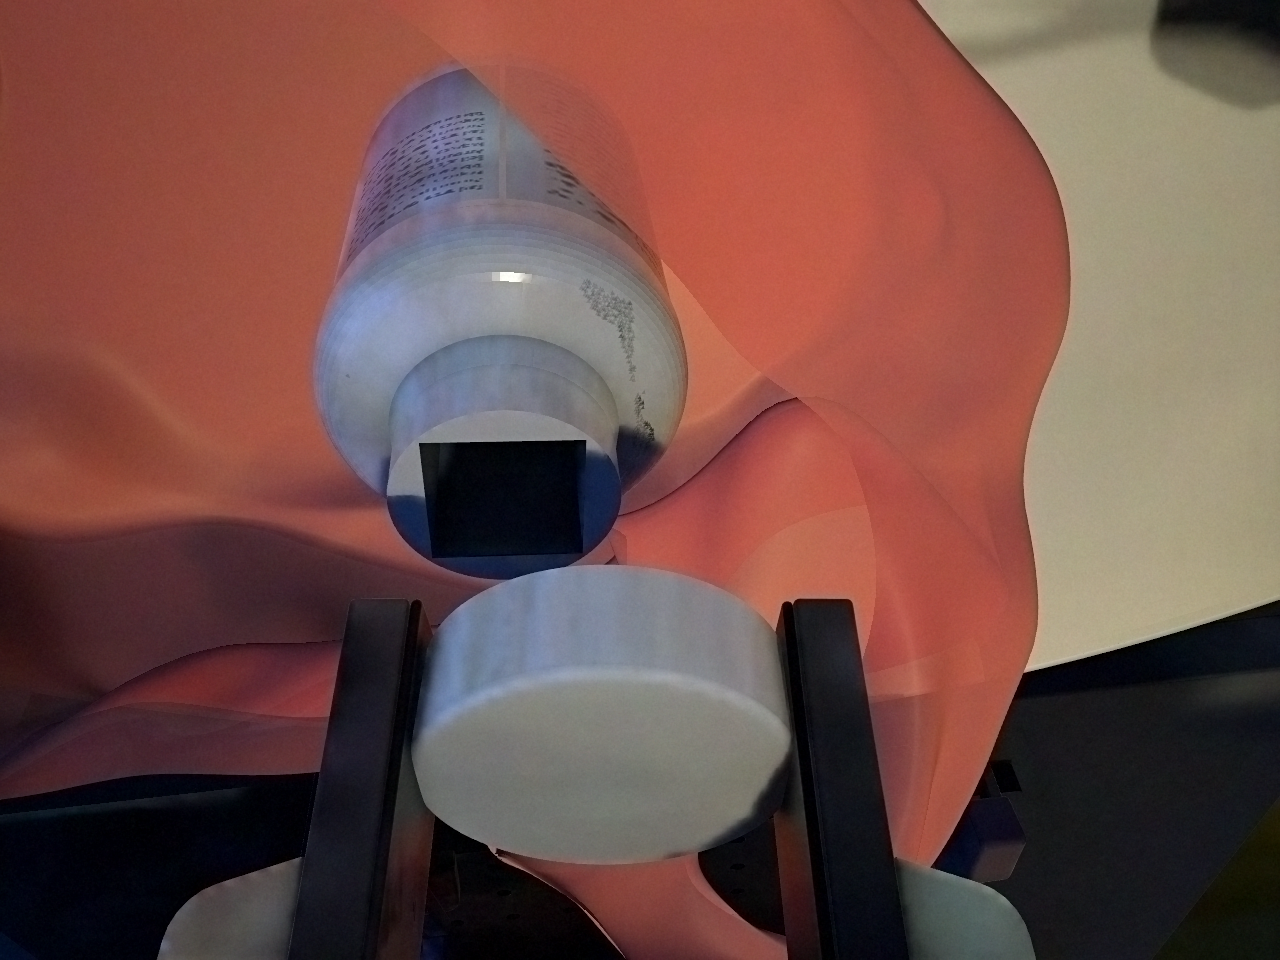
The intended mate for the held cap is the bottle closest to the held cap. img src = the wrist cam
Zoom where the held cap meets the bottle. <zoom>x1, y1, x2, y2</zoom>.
<zoom>270, 180, 1010, 920</zoom>
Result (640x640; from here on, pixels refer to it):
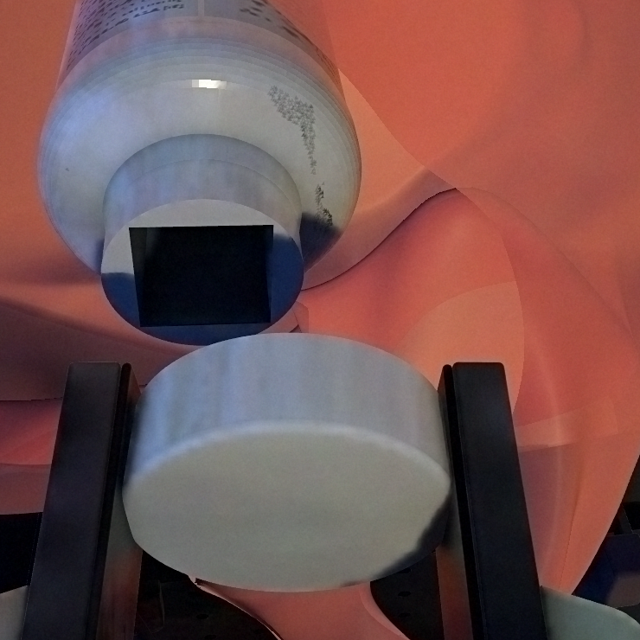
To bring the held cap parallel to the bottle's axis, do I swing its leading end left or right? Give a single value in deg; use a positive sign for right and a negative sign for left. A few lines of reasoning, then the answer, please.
Leading end at [290, 432]
10 mm back along its center line: [289, 504]
If it were straight, that would be at [297, 502]
The difference has a component of 7.1 px left
At about 8.45 px/mm, that's 7.1 / 8.45 = 0.8 mm
Its rear end leans asin(0.8 / 10) = 5° that way, so its leading end points right
Answer: -5
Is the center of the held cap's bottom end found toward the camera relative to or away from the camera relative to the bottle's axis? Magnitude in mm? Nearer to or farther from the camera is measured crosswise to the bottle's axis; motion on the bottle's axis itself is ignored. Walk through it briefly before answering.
Leading end at [290, 432], bottle at [203, 278]
Gap along the axis ≈ 31.3 mm
Pushed straight on, it lands at [275, 265]
Its miss has a component of 10.0 px toward the camera
Scale that way ≈ 4.72 px/mm
Offset = 10.0 / 4.72 = 2.1 mm
Answer: Toward, 2.1 mm
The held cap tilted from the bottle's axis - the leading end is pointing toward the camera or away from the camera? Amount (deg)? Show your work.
If it were straight, the held cap would be seen about 54° from end-on
It's seen about 57° from end-on
Its rear end leans 57 - 54 = 3° away from the camera, so its leading end points toward the camera
Answer: Toward, 3°
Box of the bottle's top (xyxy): [101, 200, 303, 345]
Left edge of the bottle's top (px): [100, 283]
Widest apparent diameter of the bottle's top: 202 px
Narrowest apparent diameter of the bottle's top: 145 px
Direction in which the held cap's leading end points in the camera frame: [-0.01, -0.71, 0.71]
